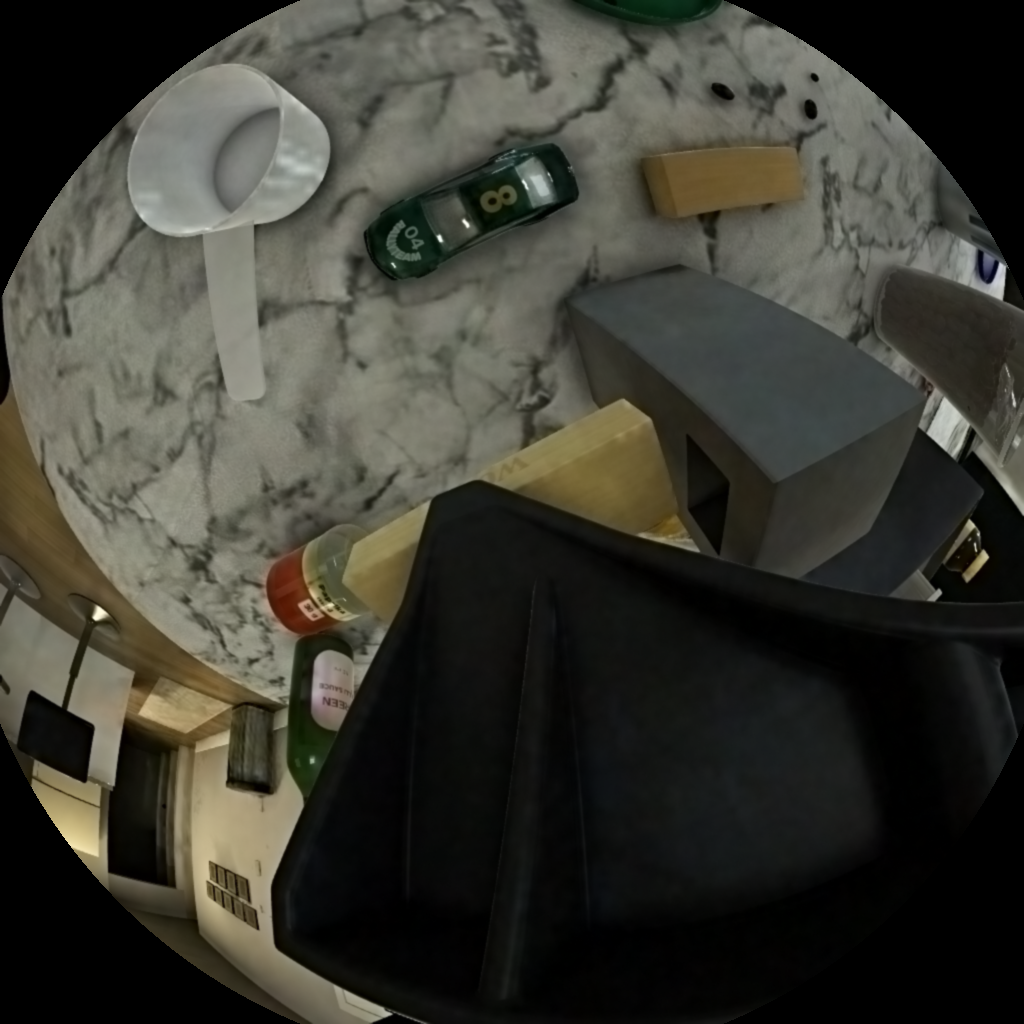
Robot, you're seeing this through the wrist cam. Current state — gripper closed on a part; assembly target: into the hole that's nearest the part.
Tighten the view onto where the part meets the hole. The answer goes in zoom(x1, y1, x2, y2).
zoom(350, 140, 890, 680)
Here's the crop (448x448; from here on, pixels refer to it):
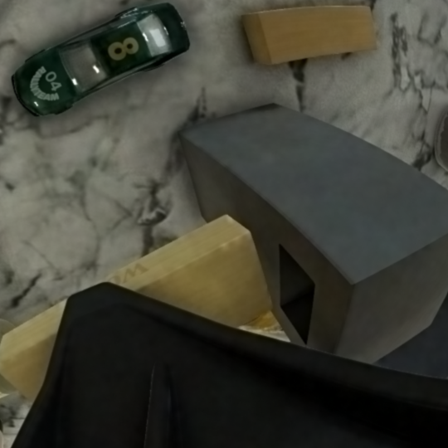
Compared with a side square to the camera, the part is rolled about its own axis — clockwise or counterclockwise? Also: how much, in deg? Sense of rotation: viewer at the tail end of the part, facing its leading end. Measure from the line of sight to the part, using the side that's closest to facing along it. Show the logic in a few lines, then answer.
Across its leading end, its midline runs from (237, 221) to (262, 295)
Square to the camera, that would run from (229, 220) to (272, 302)
So it's rolled about 34° clockwise
Answer: 34° clockwise
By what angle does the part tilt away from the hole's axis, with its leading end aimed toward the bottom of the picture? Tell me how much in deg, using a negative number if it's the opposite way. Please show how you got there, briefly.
Leading end at (251, 261)
50 mm back along its center line: (89, 343)
If it were straight, that would be at (81, 331)
The difference has a component of 14.4 px toward the bottom of the picture
At about 3.6 px/mm, that's 14.4 / 3.6 = 4.0 mm
Its tail end leans asin(4.0 / 50) = 5° that way, so its leading end points toward the top of the picture
Answer: -5
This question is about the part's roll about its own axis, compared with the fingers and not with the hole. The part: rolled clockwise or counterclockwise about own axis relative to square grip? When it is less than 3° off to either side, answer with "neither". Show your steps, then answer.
Across its leading end, its midline runs from (237, 221) to (262, 295)
Square in the fingers, that would run from (242, 225) to (258, 290)
So it's rolled about 12° counterclockwise
Answer: counterclockwise
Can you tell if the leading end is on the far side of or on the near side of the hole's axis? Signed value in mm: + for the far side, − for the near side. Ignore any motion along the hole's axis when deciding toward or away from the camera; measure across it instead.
-5.9
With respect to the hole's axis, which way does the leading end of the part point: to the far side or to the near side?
near side
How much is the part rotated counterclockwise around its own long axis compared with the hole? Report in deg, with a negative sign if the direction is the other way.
13
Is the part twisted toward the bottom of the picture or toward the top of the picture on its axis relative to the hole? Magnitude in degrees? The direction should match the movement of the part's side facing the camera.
13° up
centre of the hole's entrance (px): (294, 297)
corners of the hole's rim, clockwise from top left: (278, 242), (315, 283), (306, 346), (279, 306)
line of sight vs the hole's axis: 69°
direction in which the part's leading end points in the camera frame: [0.88, -0.45, -0.15]
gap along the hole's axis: 10.0 mm
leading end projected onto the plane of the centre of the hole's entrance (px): (282, 248)
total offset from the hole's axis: 15.2 mm
